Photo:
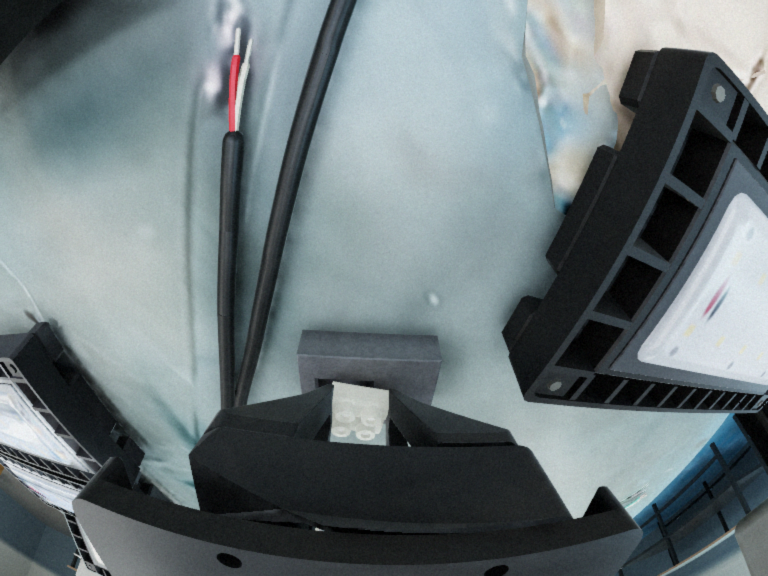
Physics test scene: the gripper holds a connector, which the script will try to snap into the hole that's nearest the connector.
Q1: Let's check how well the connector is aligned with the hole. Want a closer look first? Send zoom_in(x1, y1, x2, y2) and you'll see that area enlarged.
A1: zoom_in(280, 320, 440, 480)
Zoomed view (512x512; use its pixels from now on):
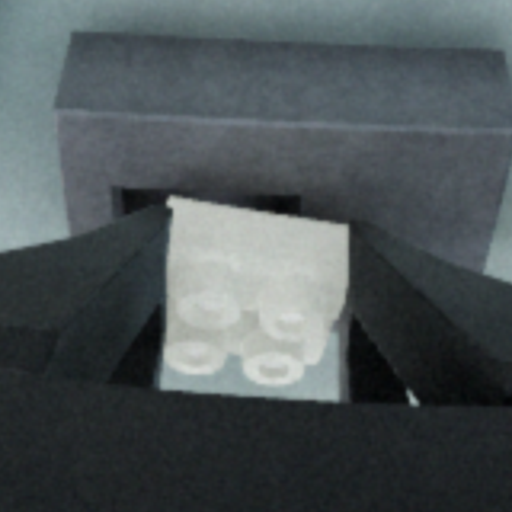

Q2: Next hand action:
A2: Twist the connector 10° anticlockwise, as seen from its rear end. Shift the connector 5.3 mm to the left. Then guide it straight in.

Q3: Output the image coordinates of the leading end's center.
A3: (246, 253)

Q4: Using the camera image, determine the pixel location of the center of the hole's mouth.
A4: (207, 247)

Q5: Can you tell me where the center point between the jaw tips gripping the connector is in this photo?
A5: (257, 257)

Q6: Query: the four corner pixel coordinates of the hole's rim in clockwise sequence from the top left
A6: (110, 186), (304, 196), (296, 300), (119, 291)

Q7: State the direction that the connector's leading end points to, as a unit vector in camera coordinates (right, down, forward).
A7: [-0.02, -0.55, 0.83]

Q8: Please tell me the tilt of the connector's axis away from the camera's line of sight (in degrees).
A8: 51°

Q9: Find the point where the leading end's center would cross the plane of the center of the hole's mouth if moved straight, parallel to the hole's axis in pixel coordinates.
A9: (246, 247)

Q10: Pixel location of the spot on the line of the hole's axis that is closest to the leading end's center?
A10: (206, 253)
